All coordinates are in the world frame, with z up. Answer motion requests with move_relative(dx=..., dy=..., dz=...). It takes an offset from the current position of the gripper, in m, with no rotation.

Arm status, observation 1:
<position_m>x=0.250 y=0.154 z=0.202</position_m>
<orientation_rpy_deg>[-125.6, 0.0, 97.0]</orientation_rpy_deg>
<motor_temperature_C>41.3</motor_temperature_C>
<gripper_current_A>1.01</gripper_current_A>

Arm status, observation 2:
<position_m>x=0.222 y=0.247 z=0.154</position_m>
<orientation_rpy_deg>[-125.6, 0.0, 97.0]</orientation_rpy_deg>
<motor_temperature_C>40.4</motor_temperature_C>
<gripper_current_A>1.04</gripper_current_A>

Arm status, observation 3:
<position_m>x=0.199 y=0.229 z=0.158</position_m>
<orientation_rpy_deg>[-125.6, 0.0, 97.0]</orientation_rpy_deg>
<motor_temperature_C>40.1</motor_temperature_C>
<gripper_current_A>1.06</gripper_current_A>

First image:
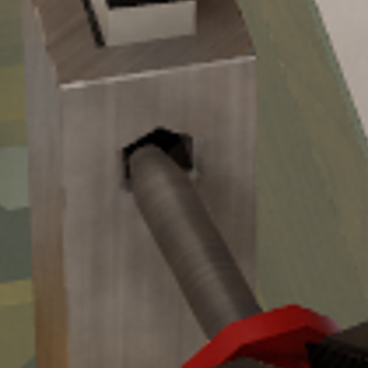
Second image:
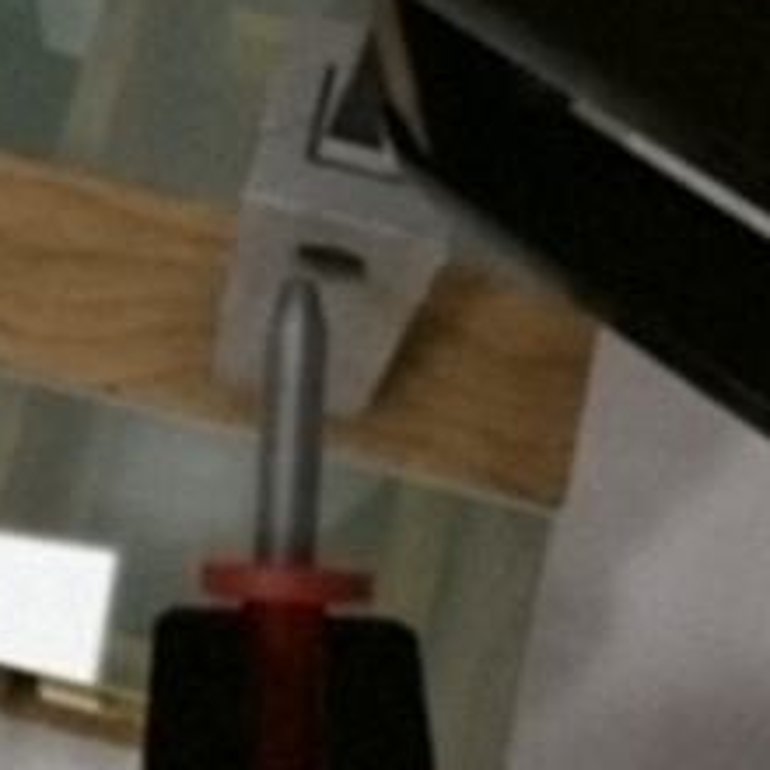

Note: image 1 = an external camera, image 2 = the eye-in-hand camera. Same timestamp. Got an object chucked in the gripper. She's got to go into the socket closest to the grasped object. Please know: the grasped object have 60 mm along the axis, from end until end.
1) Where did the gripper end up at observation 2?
x=0.222 y=0.247 z=0.154
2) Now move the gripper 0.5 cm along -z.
move_relative(dx=0.000, dy=0.000, dz=-0.005)
